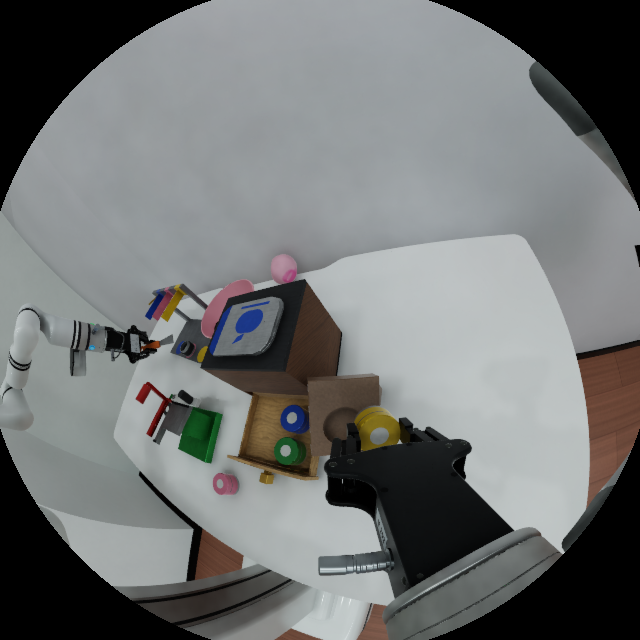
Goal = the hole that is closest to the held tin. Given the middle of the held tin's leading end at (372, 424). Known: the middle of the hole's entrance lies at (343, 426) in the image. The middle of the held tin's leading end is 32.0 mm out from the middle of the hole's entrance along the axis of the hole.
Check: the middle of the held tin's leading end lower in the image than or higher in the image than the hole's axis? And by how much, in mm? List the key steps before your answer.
Leading end at (372, 424), hole at (343, 426)
Gap along the axis ≈ 32.0 mm
Pushed straight in, it lands at (363, 414)
Its miss has a component of 10.9 px up in the image
Scale that way ≈ 0.88 px/mm
Offset = 10.9 / 0.88 = 12.4 mm
Final answer: 12.4 mm higher
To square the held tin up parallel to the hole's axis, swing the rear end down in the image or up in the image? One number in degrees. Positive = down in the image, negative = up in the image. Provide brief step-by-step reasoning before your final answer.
Leading end at (372, 424)
20 mm back along its center line: (377, 432)
If it were straight, that would be at (379, 431)
The difference has a component of 1.1 px down in the image
At about 1.06 px/mm, that's 1.1 / 1.06 = 1.0 mm
Its rear end leans asin(1.0 / 20) = 3° that way, so its leading end points up in the image
Final answer: -3
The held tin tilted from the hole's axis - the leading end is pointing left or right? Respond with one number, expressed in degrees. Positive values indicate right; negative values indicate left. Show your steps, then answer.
Leading end at (372, 424)
20 mm back along its center line: (377, 432)
If it were straight, that would be at (379, 431)
The difference has a component of 2.0 px left
At about 1.12 px/mm, that's 2.0 / 1.12 = 1.8 mm
Its rear end leans asin(1.8 / 20) = 5° that way, so its leading end points right
Final answer: +5
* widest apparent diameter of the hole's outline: 42 px
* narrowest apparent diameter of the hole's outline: 37 px
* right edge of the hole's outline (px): (364, 425)
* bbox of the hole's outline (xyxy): [323, 407, 364, 445]
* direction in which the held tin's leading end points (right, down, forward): [0.01, 0.05, 1.00]
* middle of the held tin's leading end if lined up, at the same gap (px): (350, 438)
